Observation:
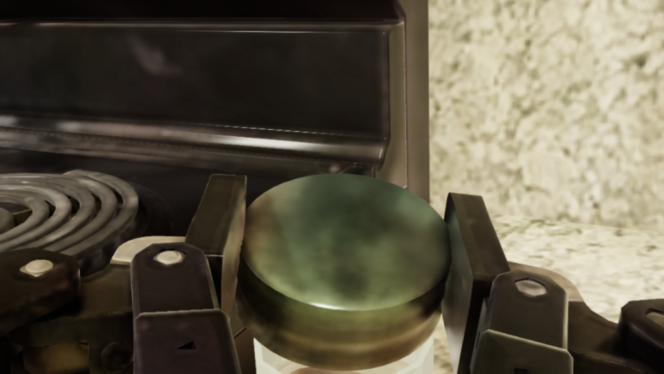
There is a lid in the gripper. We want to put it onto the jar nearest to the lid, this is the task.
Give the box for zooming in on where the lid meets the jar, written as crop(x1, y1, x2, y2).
crop(230, 84, 520, 374)
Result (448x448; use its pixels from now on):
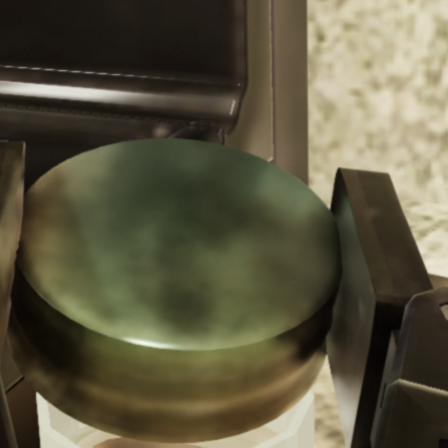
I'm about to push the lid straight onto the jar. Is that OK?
Not yet. Swing the lid's tail end 7° left and 17° away from the camera, pivoting on its lower end. Then push it straight on.
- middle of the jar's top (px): [172, 394]
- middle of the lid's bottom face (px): [167, 319]
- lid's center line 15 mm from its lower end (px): [176, 233]
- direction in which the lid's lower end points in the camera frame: [-0.07, 0.82, 0.56]
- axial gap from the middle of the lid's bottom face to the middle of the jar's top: 1.2 cm
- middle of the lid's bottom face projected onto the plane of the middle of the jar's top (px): [171, 394]
